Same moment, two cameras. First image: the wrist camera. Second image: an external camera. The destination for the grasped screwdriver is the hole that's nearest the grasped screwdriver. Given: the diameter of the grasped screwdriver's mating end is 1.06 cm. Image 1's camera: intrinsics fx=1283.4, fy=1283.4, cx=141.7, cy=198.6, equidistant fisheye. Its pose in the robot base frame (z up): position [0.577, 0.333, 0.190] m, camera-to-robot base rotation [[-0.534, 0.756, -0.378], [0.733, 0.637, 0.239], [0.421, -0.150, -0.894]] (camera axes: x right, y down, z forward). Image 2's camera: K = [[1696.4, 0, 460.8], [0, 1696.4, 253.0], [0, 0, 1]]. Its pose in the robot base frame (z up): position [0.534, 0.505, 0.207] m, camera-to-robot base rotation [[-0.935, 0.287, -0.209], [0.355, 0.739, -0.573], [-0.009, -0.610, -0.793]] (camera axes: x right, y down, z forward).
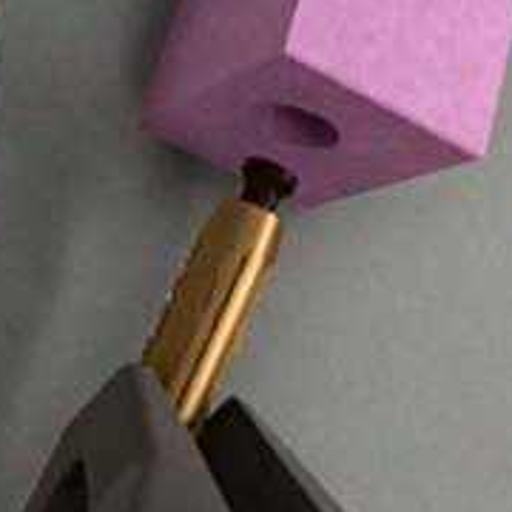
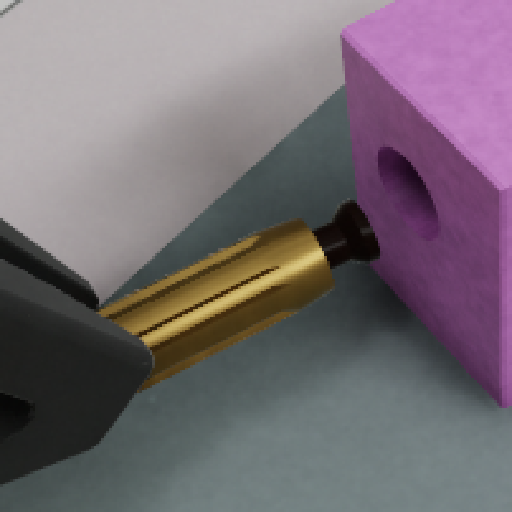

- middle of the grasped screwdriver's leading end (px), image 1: (272, 170)
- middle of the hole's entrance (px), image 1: (293, 126)
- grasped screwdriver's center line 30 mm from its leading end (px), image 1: (177, 376)
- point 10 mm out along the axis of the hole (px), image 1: (272, 195)
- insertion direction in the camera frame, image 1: [0.31, -0.90, 0.30]
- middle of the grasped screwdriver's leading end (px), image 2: (366, 228)
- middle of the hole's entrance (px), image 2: (408, 193)
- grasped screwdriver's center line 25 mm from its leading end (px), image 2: (177, 321)
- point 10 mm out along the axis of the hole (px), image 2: (339, 233)
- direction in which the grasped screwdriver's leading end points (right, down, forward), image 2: [0.86, -0.44, 0.27]
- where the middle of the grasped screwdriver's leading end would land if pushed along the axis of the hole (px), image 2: (408, 203)
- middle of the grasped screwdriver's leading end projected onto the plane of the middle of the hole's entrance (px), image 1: (284, 129)
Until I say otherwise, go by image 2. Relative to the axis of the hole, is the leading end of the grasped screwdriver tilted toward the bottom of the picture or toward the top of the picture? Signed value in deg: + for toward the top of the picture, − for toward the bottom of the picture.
-4
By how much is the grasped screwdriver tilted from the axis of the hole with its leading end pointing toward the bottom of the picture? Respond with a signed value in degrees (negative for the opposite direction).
4
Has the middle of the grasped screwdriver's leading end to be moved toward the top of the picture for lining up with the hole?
yes
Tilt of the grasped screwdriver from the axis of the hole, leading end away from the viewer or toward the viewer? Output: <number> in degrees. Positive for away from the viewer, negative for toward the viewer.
-6
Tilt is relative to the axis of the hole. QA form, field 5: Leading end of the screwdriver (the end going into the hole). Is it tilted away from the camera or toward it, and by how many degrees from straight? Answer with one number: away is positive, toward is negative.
-6°
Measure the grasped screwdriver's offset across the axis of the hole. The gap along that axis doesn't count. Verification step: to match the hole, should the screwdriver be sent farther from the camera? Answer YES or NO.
NO
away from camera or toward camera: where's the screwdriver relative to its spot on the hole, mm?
away from camera, 1.8 mm
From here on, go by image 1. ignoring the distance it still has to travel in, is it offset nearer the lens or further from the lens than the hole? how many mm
further from the lens, 1.8 mm
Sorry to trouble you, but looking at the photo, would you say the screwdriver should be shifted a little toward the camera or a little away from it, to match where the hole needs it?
toward
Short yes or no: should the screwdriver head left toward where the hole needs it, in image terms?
No
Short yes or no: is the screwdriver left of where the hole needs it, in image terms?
Yes
